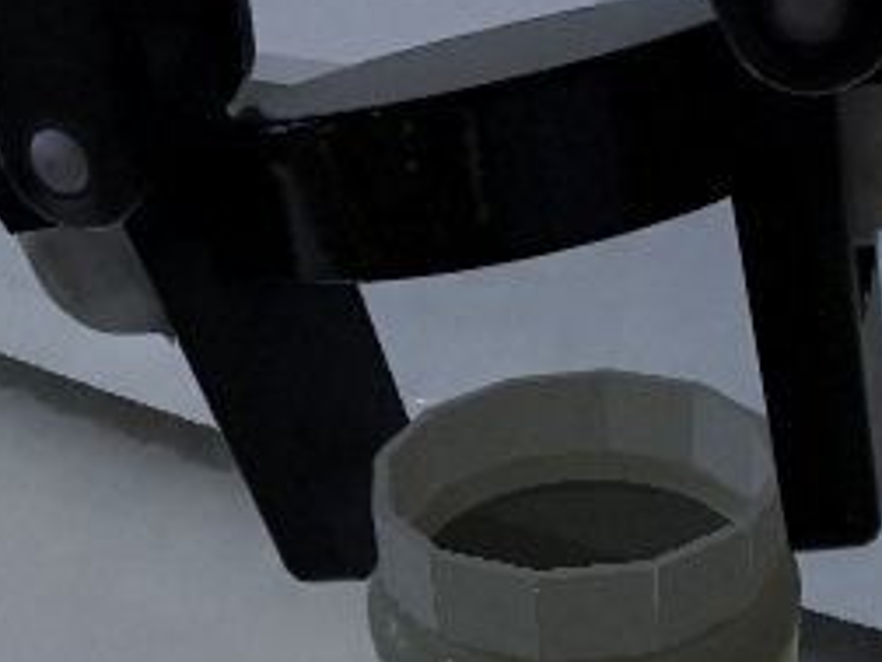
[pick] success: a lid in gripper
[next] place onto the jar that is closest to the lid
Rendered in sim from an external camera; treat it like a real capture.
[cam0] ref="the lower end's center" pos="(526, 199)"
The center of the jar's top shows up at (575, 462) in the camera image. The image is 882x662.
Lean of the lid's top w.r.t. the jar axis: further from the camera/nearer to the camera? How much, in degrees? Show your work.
If it were straight, the lid would be seen about 70° from end-on
It's seen about 80° from end-on
Its top leans 80 - 70 = 10° further from the camera, so its lower end points nearer to the camera
=> further, 10°

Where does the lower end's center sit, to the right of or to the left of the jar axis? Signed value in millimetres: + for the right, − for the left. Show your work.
Lower end at (526, 199), jar at (575, 462)
Gap along the axis ≈ 24.2 mm
Pushed straight on, it lands at (542, 457)
Its miss has a component of 32.3 px to the left
Scale that way ≈ 10.78 px/mm
Offset = 32.3 / 10.78 = 3.0 mm
=> -3.0

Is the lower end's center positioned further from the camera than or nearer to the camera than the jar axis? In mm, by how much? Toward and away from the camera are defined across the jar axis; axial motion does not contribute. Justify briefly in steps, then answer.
Lower end at (526, 199), jar at (575, 462)
Gap along the axis ≈ 24.2 mm
Pushed straight on, it lands at (542, 457)
Its miss has a component of 7.9 px further from the camera
Scale that way ≈ 5.3 px/mm
Offset = 7.9 / 5.3 = 1.5 mm
=> further, 1.5 mm

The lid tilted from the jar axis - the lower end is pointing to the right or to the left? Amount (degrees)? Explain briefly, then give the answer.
Lower end at (526, 199)
10 mm back along its center line: (501, 72)
If it were straight, that would be at (517, 74)
The difference has a component of 16.8 px to the left
At about 12.57 px/mm, that's 16.8 / 12.57 = 1.3 mm
Its top leans asin(1.3 / 10) = 7° that way, so its lower end points to the right
=> right, 7°
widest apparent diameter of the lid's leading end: 540 px
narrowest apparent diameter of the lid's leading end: 102 px
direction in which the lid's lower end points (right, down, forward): [0.21, 0.86, 0.47]
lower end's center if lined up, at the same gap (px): (562, 203)
